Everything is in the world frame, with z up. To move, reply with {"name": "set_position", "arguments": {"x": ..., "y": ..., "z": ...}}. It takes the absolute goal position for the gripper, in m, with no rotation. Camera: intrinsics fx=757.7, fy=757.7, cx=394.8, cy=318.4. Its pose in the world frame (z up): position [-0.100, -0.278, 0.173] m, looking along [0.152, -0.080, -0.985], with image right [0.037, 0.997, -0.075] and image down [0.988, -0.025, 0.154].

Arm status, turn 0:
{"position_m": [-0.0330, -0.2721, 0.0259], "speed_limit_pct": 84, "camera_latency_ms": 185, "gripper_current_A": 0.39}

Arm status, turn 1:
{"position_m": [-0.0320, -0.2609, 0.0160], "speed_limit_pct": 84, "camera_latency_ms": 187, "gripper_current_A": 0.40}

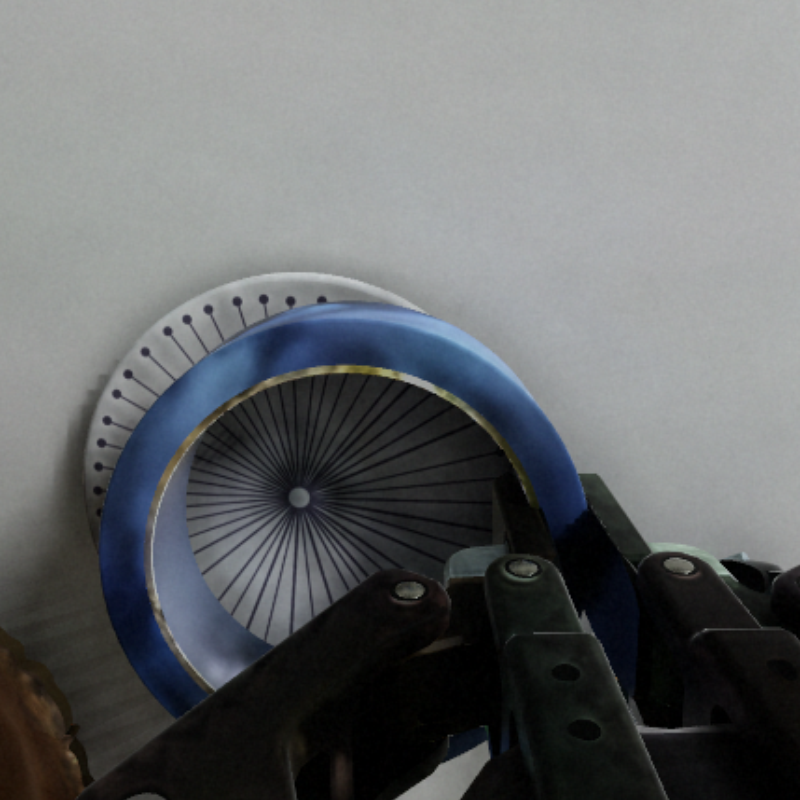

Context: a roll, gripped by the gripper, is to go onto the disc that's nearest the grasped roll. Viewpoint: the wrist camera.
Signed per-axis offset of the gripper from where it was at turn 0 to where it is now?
[0.0010, 0.0112, -0.0099]
